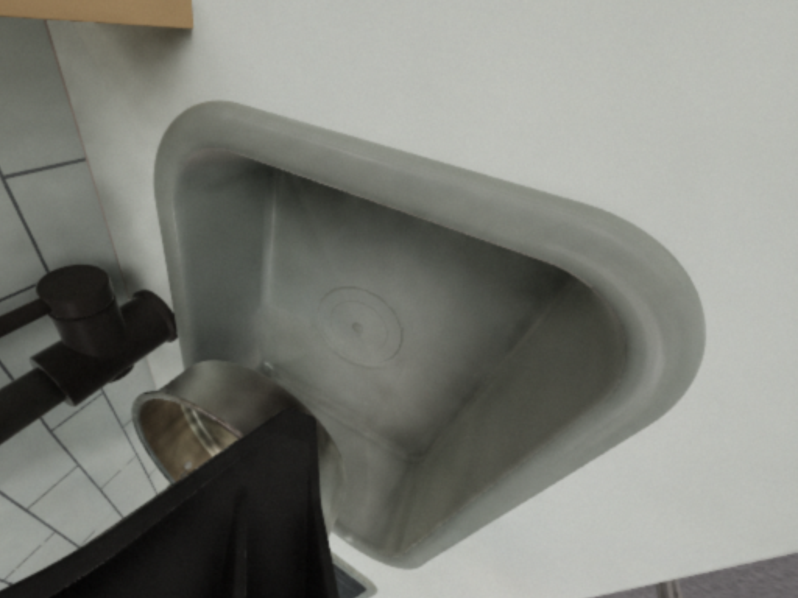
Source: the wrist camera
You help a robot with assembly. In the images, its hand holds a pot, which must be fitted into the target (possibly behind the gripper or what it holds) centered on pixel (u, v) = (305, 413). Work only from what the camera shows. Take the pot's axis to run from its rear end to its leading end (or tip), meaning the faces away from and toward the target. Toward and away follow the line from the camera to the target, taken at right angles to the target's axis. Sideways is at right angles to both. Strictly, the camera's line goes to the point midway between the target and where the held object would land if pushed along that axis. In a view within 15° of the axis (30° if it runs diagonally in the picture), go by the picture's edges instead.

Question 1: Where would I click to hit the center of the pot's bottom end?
(261,434)
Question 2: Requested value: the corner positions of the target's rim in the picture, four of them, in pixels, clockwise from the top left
(149,119), (733,321), (388,568), (202,435)
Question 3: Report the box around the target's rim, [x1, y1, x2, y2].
[149, 119, 733, 568]
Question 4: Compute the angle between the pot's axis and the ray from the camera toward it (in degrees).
63
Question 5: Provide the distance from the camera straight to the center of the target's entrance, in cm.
17.4 cm
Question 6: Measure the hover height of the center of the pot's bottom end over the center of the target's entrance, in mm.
23.6
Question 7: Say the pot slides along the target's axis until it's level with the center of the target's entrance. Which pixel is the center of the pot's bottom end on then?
(288,400)
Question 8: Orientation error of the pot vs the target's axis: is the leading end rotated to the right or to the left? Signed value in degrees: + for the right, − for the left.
-1
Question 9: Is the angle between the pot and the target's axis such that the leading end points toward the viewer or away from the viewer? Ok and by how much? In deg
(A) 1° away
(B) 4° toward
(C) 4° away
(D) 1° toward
C
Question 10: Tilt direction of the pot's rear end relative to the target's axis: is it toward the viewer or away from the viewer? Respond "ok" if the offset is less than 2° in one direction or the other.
toward
